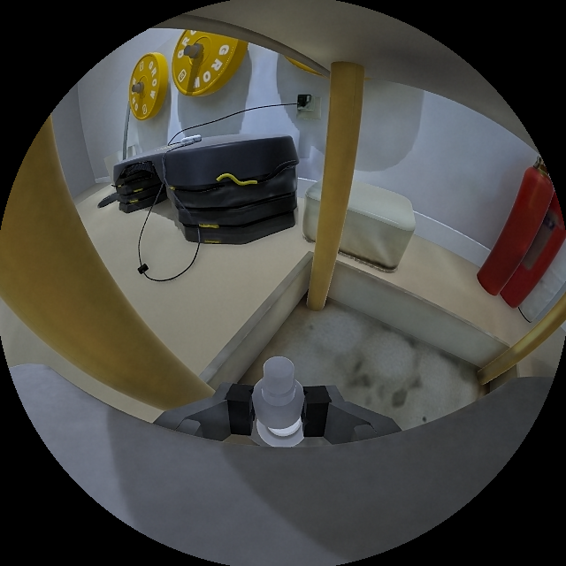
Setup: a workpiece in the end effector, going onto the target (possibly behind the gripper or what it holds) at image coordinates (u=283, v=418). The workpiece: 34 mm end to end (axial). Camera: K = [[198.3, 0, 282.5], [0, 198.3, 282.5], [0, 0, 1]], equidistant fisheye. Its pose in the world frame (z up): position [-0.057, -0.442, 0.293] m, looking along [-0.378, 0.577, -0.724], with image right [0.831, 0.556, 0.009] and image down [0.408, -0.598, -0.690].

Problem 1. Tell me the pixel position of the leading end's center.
(278,408)

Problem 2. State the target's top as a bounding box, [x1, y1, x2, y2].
[266, 403, 300, 434]

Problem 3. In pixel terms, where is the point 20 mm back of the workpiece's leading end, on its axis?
(278,387)

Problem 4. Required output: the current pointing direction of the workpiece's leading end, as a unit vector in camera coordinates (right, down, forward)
[-0.02, 0.89, 0.46]

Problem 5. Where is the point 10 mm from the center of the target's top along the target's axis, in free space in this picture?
(283,417)

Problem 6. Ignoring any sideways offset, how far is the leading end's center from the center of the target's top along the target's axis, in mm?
Unclear from nearly end-on: probably 0 to 7 mm. A side view would settle it.

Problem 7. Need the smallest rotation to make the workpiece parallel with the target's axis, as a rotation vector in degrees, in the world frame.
[16, 10, 0]

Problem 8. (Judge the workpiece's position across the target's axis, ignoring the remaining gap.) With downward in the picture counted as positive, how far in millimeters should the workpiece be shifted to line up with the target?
+5 mm

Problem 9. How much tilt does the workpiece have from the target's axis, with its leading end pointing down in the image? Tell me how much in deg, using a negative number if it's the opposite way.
18.7

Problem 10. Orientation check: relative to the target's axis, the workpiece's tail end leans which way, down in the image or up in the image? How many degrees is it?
18.7 degrees up

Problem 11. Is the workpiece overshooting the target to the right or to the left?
left

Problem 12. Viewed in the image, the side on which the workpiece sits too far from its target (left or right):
Left

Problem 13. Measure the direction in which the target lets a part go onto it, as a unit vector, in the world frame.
[0.00, 0.00, -1.00]

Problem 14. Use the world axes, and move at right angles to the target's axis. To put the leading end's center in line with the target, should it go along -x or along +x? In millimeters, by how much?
5 mm +x
